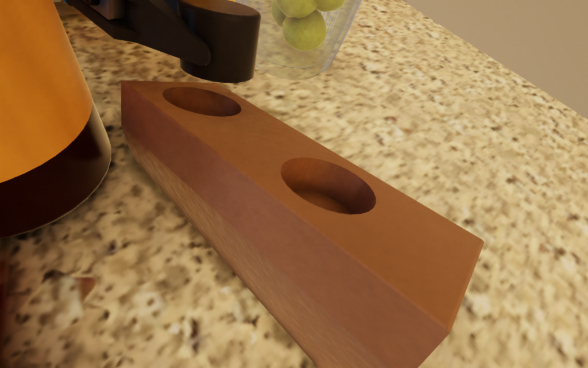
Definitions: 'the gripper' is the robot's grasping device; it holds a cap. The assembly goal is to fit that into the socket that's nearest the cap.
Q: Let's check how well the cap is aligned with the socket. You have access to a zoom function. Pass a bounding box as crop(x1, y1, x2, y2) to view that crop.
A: crop(140, 0, 310, 170)
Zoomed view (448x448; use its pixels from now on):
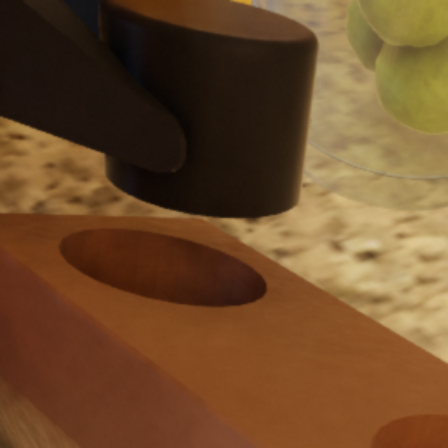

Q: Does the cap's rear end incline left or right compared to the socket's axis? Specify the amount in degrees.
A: 6° left

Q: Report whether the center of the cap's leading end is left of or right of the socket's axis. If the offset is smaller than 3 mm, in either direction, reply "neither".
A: Right

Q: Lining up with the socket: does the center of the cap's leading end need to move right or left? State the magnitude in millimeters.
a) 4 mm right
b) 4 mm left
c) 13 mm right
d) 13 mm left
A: b

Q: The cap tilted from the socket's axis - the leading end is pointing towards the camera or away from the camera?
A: Away

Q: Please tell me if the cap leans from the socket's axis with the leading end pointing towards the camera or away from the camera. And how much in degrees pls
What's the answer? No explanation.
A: 6° away

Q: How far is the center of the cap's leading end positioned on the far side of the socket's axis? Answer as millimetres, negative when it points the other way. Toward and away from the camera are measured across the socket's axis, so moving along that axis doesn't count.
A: 4

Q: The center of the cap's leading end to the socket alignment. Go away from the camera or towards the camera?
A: Towards

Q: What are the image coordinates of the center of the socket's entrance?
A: (167, 265)

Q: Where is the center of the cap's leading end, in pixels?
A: (205, 180)

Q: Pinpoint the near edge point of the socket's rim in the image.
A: (161, 300)

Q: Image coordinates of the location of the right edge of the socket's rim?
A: (267, 286)

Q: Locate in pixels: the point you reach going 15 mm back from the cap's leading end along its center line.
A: (210, 80)

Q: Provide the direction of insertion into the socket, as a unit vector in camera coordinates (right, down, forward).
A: [-0.28, 0.83, 0.49]

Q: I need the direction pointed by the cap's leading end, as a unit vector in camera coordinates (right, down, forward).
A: [-0.20, 0.77, 0.61]

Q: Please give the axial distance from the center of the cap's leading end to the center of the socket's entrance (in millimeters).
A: 14

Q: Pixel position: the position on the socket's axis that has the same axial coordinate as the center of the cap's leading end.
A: (179, 178)

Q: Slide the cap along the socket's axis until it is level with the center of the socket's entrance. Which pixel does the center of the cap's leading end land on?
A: (192, 263)
